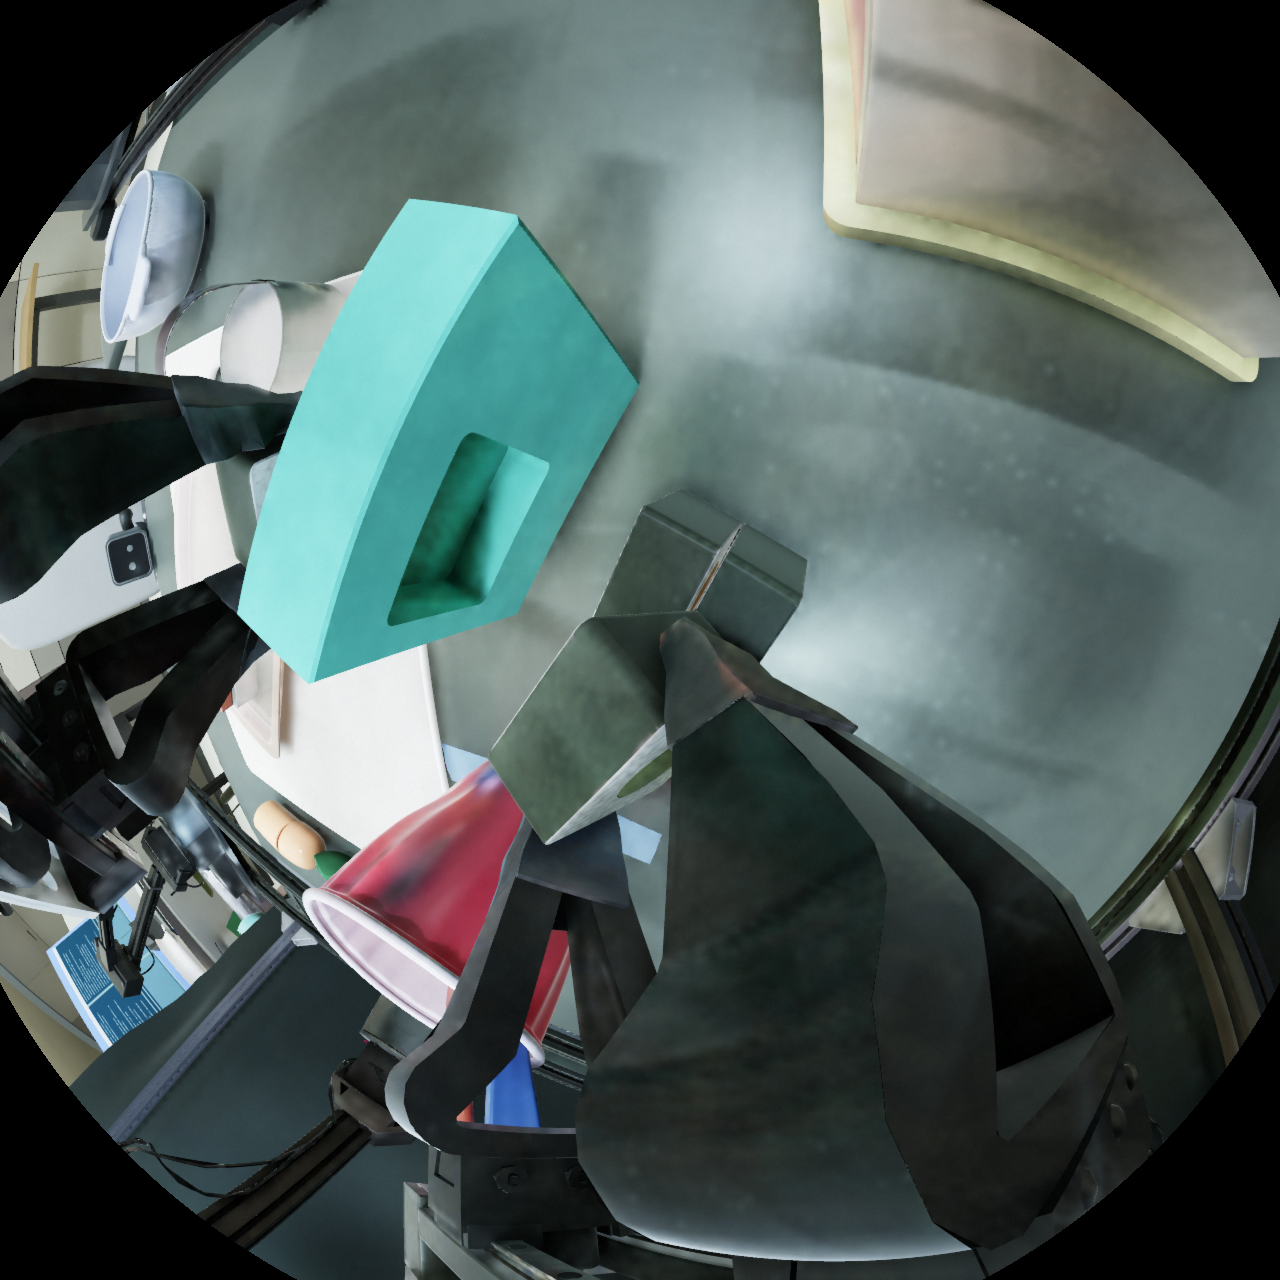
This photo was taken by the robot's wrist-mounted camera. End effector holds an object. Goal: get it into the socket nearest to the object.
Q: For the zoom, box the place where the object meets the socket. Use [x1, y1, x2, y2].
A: [210, 350, 850, 990]
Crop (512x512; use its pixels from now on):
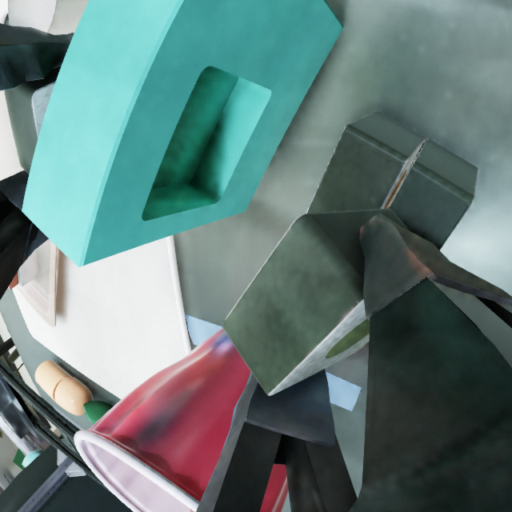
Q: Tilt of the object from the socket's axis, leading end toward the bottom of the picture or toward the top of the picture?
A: Up
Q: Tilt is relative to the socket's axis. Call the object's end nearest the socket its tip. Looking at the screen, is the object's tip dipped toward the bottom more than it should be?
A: No
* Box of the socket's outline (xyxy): [138, 63, 274, 222]
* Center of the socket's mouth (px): [212, 147]
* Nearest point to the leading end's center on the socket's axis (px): [333, 220]
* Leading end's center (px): [307, 262]
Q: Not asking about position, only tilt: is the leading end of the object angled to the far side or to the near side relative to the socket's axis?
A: Far side
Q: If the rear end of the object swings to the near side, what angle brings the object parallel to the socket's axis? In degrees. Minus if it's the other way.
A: -17
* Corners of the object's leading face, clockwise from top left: [295, 206], [391, 205], [315, 295], [216, 322]
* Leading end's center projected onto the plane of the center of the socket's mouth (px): [186, 184]
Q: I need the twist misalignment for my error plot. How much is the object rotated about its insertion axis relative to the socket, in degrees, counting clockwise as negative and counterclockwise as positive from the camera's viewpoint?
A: 9°
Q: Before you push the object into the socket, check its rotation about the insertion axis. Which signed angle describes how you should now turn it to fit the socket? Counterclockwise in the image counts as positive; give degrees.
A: -9°
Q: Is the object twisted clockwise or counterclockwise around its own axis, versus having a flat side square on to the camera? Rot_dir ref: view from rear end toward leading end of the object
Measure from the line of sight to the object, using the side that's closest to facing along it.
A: Counterclockwise
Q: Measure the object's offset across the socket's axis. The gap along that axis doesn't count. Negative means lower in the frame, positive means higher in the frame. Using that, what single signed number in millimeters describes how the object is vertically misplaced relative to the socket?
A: -11.8 mm
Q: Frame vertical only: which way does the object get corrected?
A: Toward the top
